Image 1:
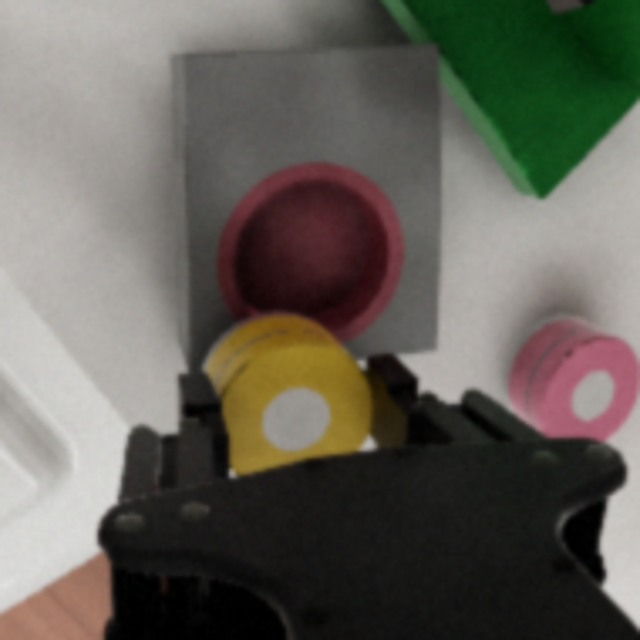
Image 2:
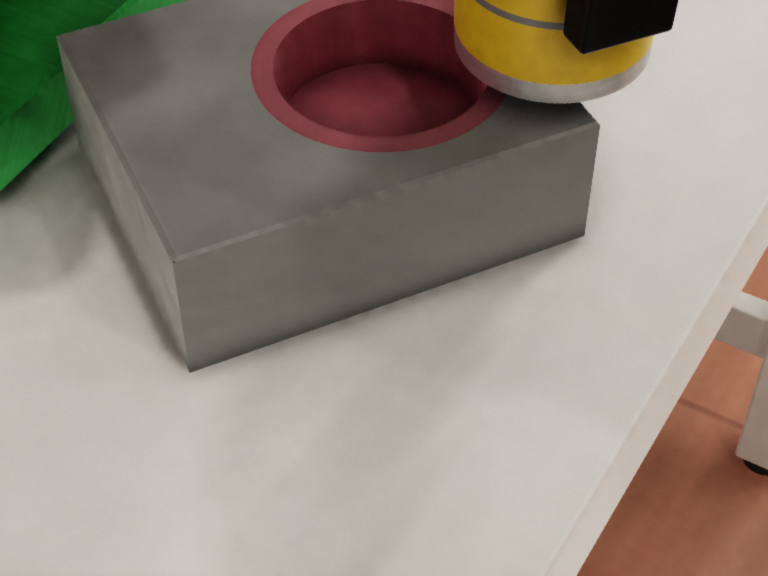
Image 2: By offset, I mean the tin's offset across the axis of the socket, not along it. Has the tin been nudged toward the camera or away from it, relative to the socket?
Away from it

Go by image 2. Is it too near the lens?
No

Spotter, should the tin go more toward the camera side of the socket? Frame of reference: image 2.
Yes

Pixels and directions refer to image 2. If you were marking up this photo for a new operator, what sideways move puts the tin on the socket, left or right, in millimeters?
Left, 32 mm
